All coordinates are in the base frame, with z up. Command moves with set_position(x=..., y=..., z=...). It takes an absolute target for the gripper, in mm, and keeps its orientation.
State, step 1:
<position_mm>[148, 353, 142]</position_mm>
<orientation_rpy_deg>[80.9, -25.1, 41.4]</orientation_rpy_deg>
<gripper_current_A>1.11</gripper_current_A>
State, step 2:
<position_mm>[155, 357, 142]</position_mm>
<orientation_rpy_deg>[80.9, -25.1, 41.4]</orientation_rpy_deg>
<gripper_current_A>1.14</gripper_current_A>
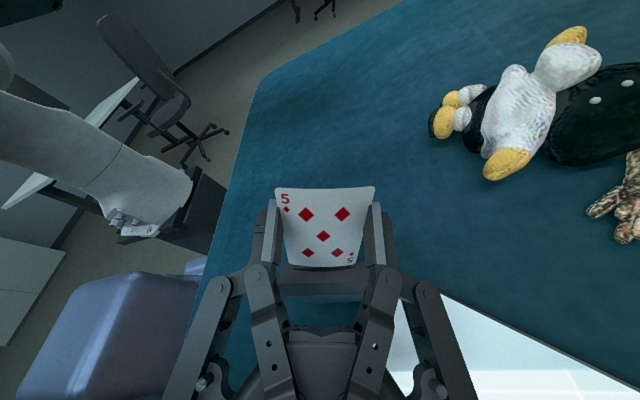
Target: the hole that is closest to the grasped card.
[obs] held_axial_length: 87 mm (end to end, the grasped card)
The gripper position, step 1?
[148, 353, 142]
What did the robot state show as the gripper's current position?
[155, 357, 142]
